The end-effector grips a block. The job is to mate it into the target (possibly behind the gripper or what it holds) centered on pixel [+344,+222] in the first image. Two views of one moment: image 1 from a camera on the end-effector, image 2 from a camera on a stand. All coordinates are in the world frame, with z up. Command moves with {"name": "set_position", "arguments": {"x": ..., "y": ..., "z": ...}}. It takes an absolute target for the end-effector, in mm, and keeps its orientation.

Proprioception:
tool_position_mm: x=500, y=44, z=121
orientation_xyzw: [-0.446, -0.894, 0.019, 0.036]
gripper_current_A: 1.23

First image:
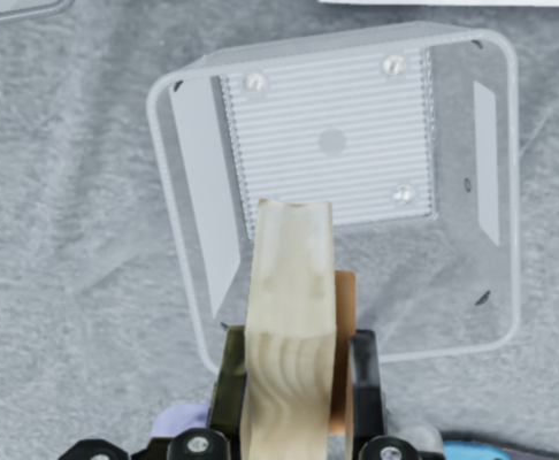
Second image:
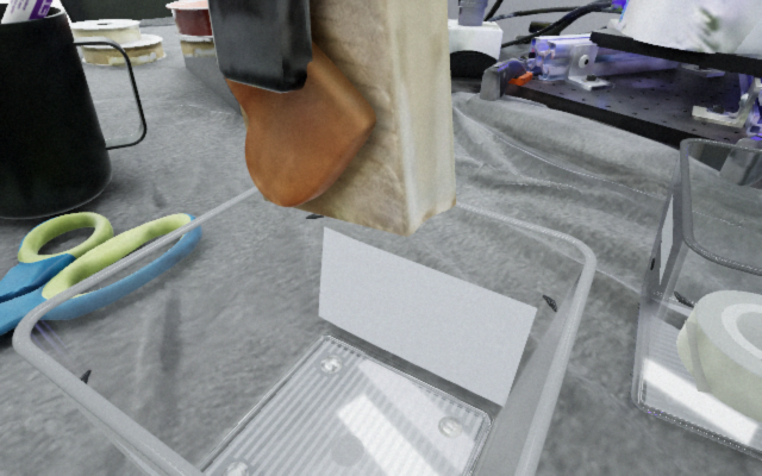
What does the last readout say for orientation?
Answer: [-0.446, -0.894, 0.019, 0.036]
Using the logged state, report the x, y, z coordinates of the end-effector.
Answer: x=500, y=44, z=121
